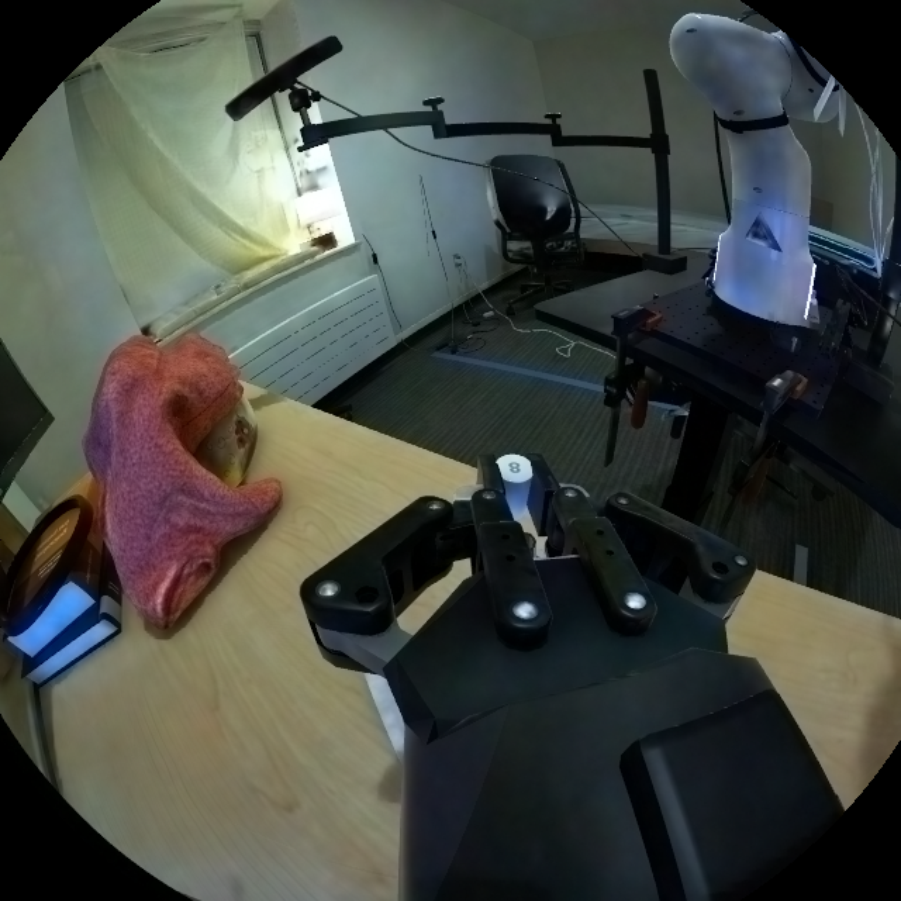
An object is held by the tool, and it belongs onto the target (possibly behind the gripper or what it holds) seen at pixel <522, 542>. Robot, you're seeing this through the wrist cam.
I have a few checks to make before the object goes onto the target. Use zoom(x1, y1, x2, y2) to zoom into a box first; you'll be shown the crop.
zoom(440, 430, 590, 580)
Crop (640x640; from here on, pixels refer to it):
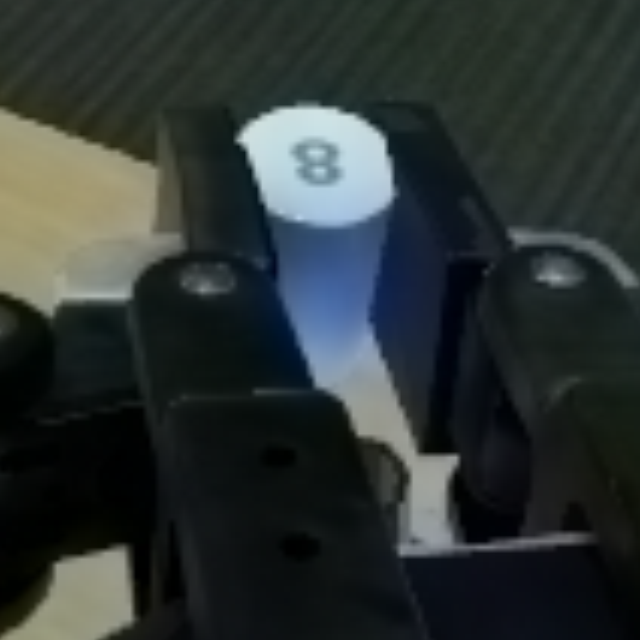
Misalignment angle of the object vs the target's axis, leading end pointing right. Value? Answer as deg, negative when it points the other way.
-12
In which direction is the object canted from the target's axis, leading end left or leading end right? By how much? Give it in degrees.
left, 12 degrees
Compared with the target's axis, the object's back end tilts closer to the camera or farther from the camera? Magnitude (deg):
closer, 2 degrees
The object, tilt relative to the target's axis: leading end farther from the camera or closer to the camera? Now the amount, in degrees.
farther, 2 degrees
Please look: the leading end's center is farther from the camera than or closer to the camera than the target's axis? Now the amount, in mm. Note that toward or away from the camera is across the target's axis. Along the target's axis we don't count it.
farther, 8 mm
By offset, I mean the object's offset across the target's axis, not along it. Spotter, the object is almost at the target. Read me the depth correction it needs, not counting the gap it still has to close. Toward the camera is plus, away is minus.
+8 mm
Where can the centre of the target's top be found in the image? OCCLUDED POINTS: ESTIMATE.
[352, 479]
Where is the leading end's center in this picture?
[283, 332]
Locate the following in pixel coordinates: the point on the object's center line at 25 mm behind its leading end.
[314, 179]
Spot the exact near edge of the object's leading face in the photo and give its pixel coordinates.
[288, 396]
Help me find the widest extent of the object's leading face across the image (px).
159 px
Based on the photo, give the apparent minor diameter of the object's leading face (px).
123 px
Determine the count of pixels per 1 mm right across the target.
8.5
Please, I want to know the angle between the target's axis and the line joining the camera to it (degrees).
34 degrees
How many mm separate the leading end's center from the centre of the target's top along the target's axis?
19 mm
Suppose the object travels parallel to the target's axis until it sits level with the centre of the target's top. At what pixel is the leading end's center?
[295, 432]
